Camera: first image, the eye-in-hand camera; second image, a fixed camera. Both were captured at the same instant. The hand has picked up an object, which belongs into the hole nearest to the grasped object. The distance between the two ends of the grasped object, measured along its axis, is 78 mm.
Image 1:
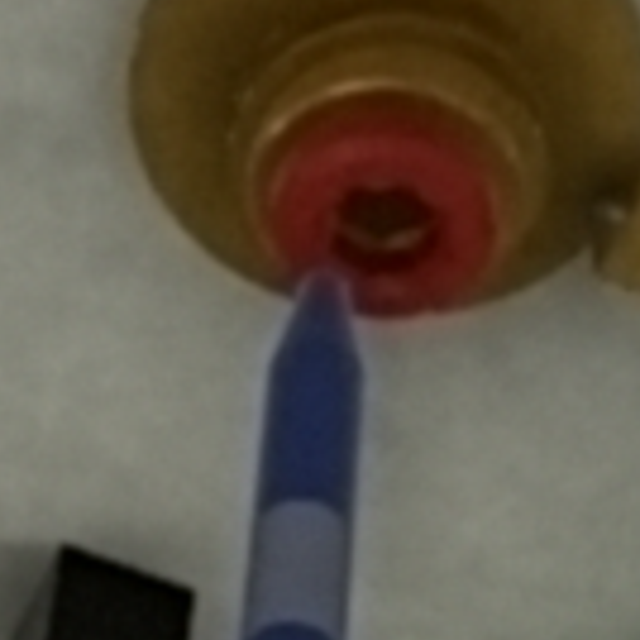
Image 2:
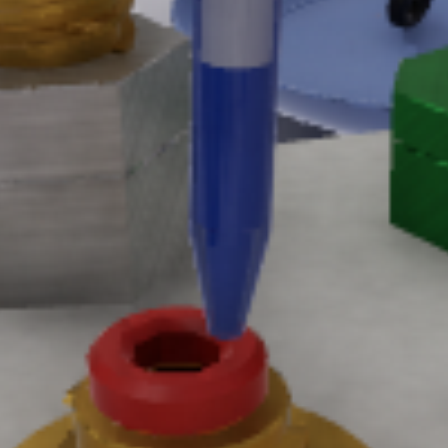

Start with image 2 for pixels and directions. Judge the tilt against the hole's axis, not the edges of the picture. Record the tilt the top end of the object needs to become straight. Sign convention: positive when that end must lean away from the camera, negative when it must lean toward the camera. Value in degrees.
-1.8°
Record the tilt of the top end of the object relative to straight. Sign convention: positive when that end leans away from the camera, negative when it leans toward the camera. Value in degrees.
1.8°
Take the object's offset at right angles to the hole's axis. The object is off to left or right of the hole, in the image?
Right
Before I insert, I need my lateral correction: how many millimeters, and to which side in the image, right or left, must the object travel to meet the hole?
5.0 mm, left
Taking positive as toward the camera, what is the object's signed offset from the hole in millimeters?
+2.0 mm
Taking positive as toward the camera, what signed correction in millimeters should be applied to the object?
-2.0 mm
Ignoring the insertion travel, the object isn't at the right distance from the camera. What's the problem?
It's too close to the camera.
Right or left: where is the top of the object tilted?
right
